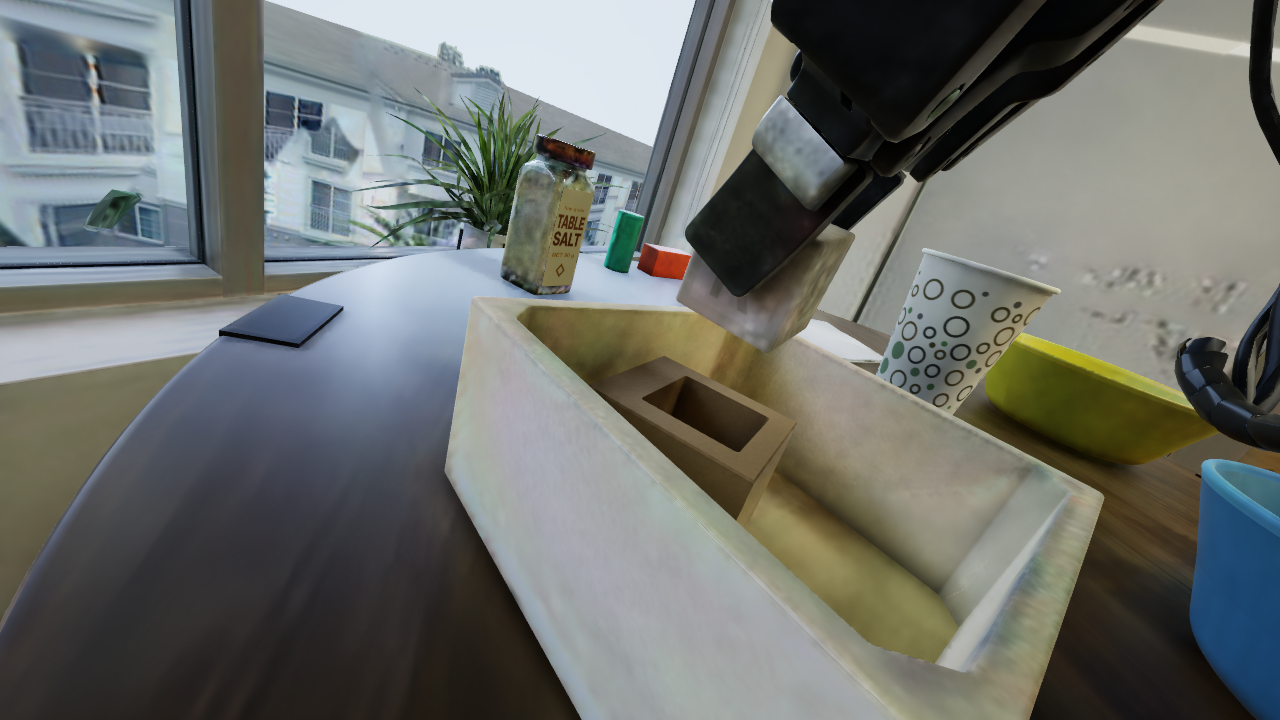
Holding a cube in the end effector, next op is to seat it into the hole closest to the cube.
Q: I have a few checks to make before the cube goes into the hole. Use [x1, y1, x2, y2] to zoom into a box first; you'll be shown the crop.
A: [580, 250, 840, 510]
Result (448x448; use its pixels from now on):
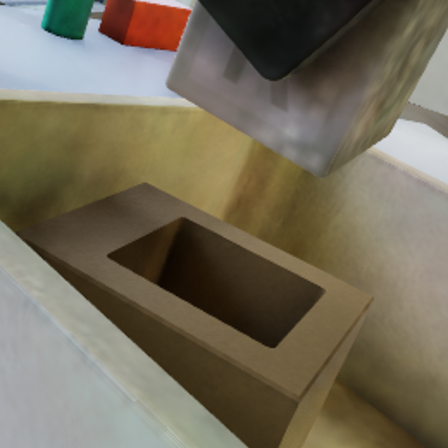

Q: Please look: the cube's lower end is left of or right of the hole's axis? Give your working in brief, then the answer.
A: Lower end at (279, 113), hole at (221, 273)
Gap along the axis ≈ 30.5 mm
Pushed straight in, it lands at (217, 269)
Its miss has a component of 5.5 px left
Scale that way ≈ 5.65 px/mm
Offset = 5.5 / 5.65 = 1.0 mm
Answer: Left

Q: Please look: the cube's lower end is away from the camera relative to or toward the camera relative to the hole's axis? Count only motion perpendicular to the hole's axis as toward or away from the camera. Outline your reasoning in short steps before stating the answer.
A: Lower end at (279, 113), hole at (221, 273)
Gap along the axis ≈ 30.5 mm
Pushed straight in, it lands at (217, 269)
Its miss has a component of 2.8 px away from the camera
Scale that way ≈ 2.26 px/mm
Offset = 2.8 / 2.26 = 1.2 mm
Answer: Away

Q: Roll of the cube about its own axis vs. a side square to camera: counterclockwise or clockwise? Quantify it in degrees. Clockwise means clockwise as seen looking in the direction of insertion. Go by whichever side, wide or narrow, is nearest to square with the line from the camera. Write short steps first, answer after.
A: Across its lower end, its midline runs from (206, 72) to (359, 158)
Square to the camera, that would run from (196, 78) to (364, 149)
So it's rolled about 17° clockwise
Answer: 17° clockwise

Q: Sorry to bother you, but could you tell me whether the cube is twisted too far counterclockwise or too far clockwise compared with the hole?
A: Clockwise

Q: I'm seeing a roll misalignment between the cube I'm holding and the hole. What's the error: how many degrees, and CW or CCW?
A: 4° CW

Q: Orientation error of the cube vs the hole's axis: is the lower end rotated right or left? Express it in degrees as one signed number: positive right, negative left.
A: -3

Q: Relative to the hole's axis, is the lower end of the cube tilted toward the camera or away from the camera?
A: Away

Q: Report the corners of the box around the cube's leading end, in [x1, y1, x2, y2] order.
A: [160, 59, 389, 183]

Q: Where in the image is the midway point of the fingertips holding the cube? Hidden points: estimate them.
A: (285, 16)

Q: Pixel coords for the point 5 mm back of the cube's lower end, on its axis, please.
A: (291, 87)

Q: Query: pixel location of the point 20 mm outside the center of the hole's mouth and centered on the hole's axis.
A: (261, 174)

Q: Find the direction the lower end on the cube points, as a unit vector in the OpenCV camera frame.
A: [-0.28, 0.81, 0.51]

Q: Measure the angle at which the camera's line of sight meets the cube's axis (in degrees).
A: 69
